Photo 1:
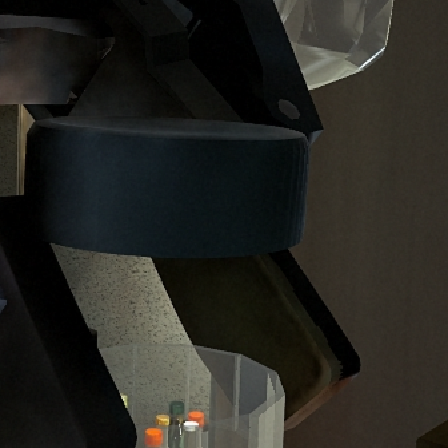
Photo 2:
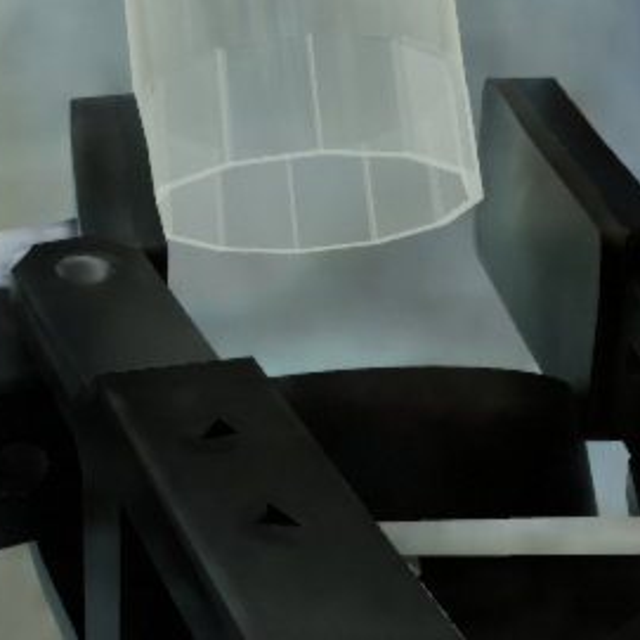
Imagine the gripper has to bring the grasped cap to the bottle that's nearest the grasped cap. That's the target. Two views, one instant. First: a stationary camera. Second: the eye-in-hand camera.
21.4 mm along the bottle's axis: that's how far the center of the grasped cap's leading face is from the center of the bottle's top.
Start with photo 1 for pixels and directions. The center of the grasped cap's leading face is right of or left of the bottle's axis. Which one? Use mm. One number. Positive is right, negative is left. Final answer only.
-1
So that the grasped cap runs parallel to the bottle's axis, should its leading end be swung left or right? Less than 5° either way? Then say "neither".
neither
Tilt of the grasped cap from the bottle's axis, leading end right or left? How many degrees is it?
left, 1°
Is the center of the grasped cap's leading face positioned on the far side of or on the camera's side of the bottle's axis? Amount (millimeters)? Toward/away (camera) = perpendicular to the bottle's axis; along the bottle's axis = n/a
far side, 4 mm
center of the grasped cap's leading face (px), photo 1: (163, 229)
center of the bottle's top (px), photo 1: (162, 380)
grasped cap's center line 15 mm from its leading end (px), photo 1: (168, 127)
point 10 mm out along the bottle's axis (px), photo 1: (164, 312)
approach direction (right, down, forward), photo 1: [-0.04, 1.00, 0.08]
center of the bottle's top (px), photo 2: (307, 207)
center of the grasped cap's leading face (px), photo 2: (353, 407)
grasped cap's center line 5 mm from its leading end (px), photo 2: (359, 460)
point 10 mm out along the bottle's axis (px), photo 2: (316, 301)
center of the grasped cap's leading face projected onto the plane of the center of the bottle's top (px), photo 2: (331, 197)
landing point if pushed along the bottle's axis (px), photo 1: (158, 371)
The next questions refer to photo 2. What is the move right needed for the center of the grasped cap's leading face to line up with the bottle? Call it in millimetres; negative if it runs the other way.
-3
